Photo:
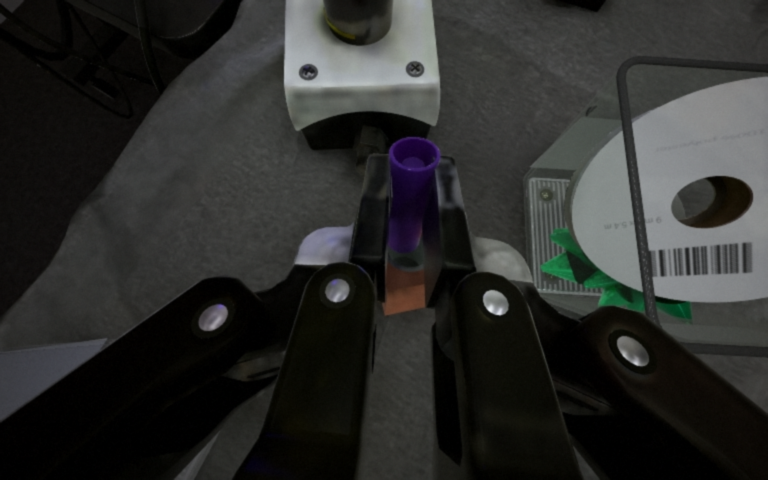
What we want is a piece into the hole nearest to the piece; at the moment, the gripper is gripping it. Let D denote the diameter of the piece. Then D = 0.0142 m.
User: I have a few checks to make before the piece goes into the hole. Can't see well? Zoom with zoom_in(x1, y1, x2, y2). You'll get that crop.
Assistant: zoom_in(250, 80, 480, 310)
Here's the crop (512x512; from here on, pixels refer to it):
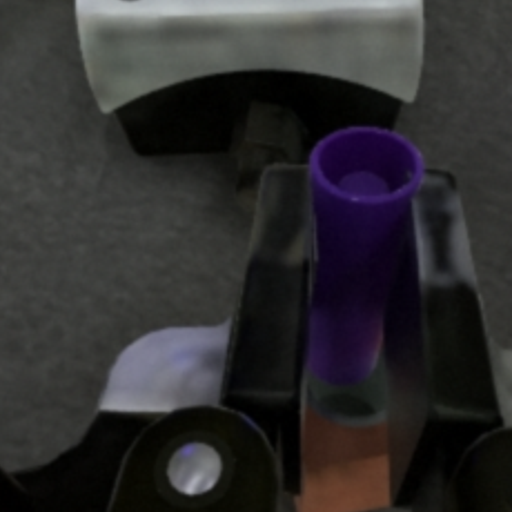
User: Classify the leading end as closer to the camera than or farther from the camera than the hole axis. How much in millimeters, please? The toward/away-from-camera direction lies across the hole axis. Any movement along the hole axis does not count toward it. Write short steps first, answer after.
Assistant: Leading end at (340, 354), hole at (352, 379)
Gap along the axis ≈ 4.3 mm
Pushed straight in, it lands at (338, 367)
Its miss has a component of 8.4 px farther from the camera
Scale that way ≈ 3.94 px/mm
Offset = 8.4 / 3.94 = 2.1 mm
Final answer: farther, 2.1 mm
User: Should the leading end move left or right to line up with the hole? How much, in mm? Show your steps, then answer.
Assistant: Leading end at (340, 354), hole at (352, 379)
Gap along the axis ≈ 4.3 mm
Pushed straight in, it lands at (338, 367)
Its miss has a component of 16.2 px left
Scale that way ≈ 5.07 px/mm
Offset = 16.2 / 5.07 = 3.2 mm
Final answer: right, 3.2 mm
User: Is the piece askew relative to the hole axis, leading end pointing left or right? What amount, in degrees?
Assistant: right, 1 degree
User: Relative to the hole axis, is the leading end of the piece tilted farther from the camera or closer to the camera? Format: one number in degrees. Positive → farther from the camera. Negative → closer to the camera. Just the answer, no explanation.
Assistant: 9
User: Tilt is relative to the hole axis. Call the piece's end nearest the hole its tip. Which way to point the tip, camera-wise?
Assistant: Toward the camera.
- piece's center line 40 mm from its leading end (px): (362, 192)
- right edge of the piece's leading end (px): (376, 360)
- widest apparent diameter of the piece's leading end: 73 px
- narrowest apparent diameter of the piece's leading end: 62 px
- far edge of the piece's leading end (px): (346, 324)
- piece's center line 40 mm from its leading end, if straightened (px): (372, 163)
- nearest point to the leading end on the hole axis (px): (355, 365)
